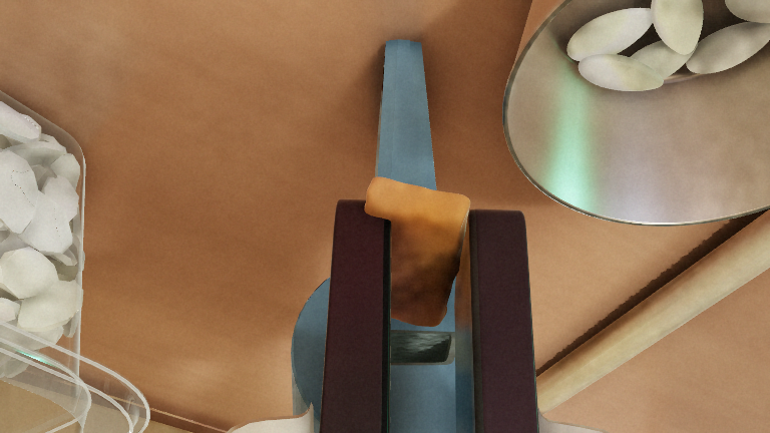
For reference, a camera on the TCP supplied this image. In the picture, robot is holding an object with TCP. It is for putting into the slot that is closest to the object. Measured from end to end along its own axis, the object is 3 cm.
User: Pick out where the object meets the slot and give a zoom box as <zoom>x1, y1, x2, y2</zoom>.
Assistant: <zoom>170, 133, 470, 433</zoom>
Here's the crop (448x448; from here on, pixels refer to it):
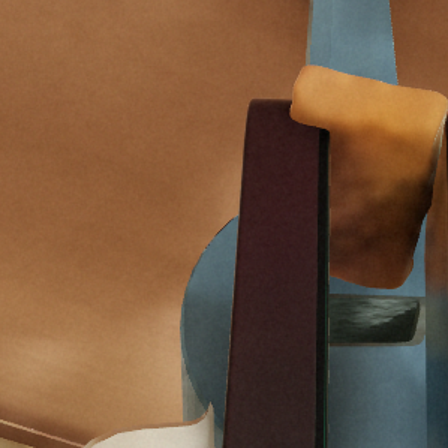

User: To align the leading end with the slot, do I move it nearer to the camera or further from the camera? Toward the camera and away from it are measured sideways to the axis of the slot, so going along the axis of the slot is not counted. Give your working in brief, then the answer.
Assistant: Leading end at (349, 270), slot at (359, 320)
Gap along the axis ≈ 13.4 mm
Pushed straight in, it lands at (339, 337)
Its miss has a component of 20.1 px nearer to the camera
Scale that way ≈ 8.43 px/mm
Offset = 20.1 / 8.43 = 2.4 mm
=> Further

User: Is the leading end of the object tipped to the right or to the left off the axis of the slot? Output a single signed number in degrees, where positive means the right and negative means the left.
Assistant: +1

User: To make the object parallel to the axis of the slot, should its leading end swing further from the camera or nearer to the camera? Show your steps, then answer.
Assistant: If it were straight, the object would be seen about 32° from end-on
It's seen about 27° from end-on
Its tail end leans 32 - 27 = 5° nearer to the camera, so its leading end points further from the camera
=> Nearer

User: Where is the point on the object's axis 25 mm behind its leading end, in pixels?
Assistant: (366, 127)

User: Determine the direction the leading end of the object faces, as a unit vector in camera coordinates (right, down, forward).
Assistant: [-0.04, 0.55, 0.83]
